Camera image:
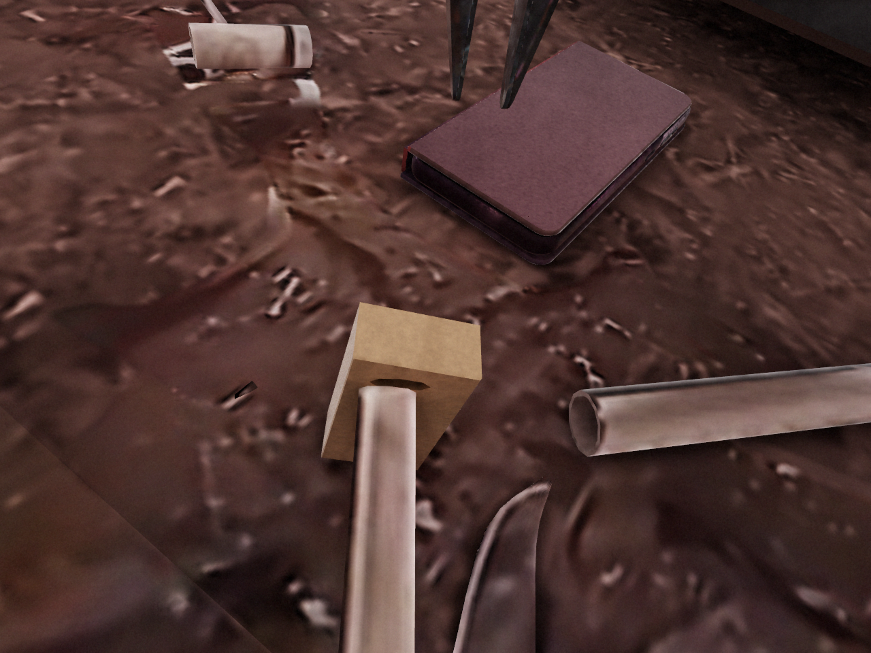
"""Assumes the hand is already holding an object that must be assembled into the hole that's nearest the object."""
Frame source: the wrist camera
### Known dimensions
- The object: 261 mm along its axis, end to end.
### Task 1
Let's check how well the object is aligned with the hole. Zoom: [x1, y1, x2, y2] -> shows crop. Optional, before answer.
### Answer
[270, 340, 520, 590]
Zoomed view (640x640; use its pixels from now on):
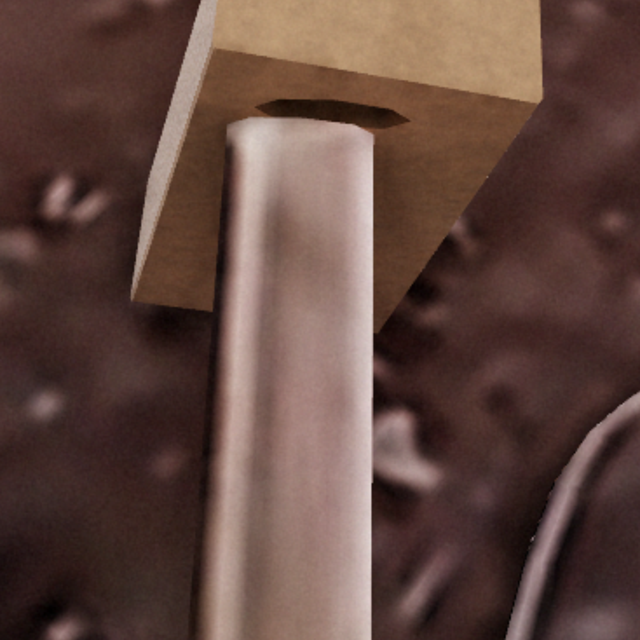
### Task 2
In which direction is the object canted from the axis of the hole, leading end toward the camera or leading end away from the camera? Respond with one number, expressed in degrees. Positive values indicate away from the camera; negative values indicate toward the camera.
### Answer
+1
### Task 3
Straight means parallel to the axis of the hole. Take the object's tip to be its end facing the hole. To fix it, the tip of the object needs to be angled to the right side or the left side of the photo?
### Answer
It needs to be angled to the right side.
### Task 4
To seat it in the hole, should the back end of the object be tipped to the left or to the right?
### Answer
left
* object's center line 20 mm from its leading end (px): x=292, y=327
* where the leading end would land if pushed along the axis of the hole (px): x=301, y=123
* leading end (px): x=300, y=129
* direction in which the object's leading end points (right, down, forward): [-0.02, -0.79, 0.61]
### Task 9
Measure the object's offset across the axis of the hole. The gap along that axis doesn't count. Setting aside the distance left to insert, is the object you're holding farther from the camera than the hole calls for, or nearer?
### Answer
Farther
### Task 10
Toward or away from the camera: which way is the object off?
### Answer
Away from the camera
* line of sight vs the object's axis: 59°
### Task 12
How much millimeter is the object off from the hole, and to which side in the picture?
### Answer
2.9 mm to the left
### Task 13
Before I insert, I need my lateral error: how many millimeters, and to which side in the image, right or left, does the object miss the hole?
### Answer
2.9 mm, left
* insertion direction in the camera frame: [0.02, -0.80, 0.60]
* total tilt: 2°
